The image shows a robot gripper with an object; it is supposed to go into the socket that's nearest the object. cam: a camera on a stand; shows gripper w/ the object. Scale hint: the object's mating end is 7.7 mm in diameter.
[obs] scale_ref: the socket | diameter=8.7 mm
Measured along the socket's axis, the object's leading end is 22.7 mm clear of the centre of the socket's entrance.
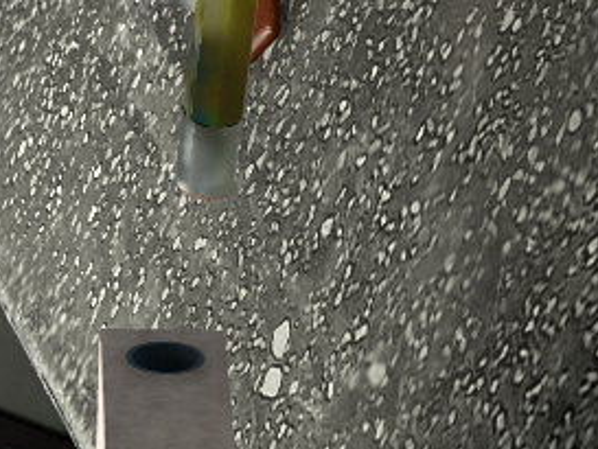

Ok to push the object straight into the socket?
Not yet. Tilt the object's rear end 4 degrees left and 10 degrees farther from the camera, pivoting on its leading end. Shift the object 4.2 mm left and 1.5 mm closer to the camera. Then slide it straight in.
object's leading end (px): (203, 191)
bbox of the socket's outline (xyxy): [131, 343, 199, 372]
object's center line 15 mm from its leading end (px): (216, 89)
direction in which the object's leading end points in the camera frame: [-0.08, 0.79, 0.60]
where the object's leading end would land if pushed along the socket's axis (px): (197, 353)
